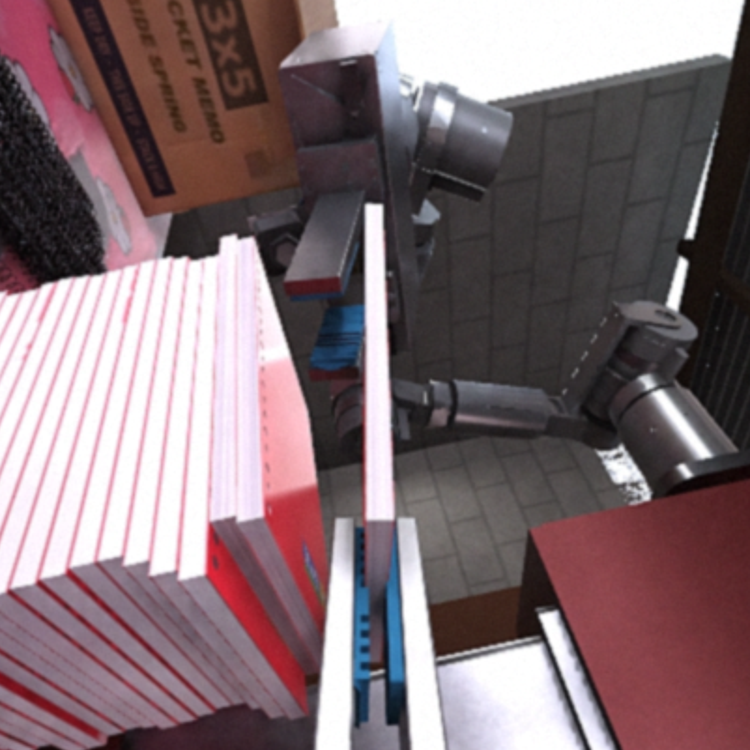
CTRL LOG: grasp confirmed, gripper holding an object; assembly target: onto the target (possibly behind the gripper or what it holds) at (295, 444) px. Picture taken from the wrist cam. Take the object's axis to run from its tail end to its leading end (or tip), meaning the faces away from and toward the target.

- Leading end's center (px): (364, 427)
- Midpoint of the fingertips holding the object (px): (374, 548)
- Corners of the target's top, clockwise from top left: (253, 234), (308, 412), (341, 678), (264, 516)
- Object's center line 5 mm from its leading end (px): (379, 427)
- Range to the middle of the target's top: 18.6 cm
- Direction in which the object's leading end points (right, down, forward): [-1.00, -0.01, -0.05]
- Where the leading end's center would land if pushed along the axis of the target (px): (294, 442)
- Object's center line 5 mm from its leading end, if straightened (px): (379, 424)

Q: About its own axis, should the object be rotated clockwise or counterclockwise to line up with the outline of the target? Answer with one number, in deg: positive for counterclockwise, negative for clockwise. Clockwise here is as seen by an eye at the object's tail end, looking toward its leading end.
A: -5

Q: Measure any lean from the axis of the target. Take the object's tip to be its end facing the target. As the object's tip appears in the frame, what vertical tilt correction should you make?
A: Tip tilted down

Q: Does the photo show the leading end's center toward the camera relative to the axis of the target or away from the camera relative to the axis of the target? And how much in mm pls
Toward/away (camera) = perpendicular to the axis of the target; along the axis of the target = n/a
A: Can't tell exactly from this view: probably between 6.0 mm toward and 15.0 mm away. A closer look or another angle would help.

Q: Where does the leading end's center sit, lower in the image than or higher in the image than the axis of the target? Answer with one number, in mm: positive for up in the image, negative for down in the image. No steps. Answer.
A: 0.6
